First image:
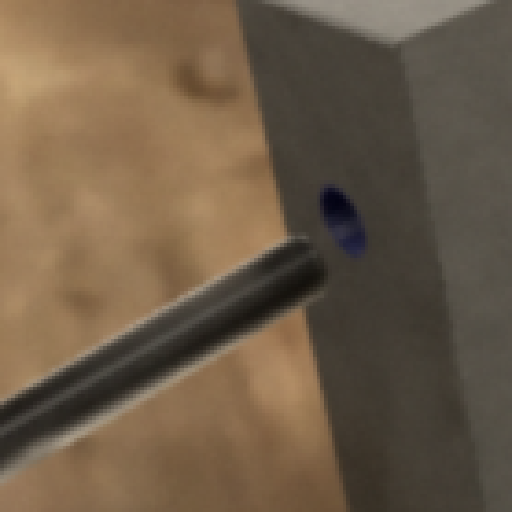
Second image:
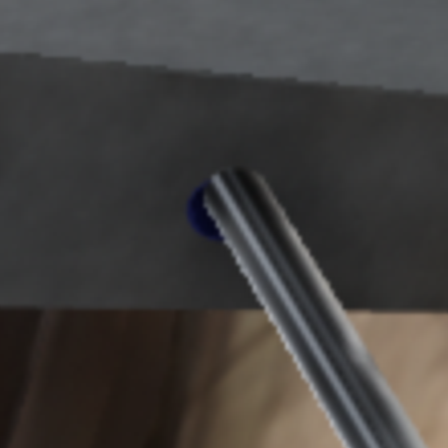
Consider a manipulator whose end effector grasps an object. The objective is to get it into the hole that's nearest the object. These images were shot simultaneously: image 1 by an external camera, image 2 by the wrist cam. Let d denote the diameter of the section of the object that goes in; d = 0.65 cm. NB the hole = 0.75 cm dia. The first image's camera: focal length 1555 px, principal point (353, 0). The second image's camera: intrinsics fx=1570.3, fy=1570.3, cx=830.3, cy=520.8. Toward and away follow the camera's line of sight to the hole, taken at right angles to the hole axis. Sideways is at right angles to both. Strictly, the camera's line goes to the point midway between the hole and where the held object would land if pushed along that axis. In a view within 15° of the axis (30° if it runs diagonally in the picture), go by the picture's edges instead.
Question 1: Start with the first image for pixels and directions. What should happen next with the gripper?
Swing the object's rear end 3.0° up in the image and 10.8° towards the camera, pivoting on its leading end. Move the object 2.3 mm up in the image and 6.9 mm away from the camera. Then push it straight in.
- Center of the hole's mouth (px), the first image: (342, 221)
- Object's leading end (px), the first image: (315, 260)
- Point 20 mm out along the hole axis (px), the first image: (179, 303)
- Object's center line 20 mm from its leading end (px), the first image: (136, 363)
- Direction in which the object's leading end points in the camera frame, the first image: [0.84, -0.44, 0.33]
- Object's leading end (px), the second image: (231, 186)
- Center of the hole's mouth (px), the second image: (224, 209)
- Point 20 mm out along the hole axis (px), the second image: (267, 304)
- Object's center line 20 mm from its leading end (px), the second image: (302, 306)
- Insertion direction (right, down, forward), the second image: [-0.47, -0.62, 0.62]
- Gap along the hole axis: 7.9 mm
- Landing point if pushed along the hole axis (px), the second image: (215, 152)
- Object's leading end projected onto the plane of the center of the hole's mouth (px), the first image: (379, 227)
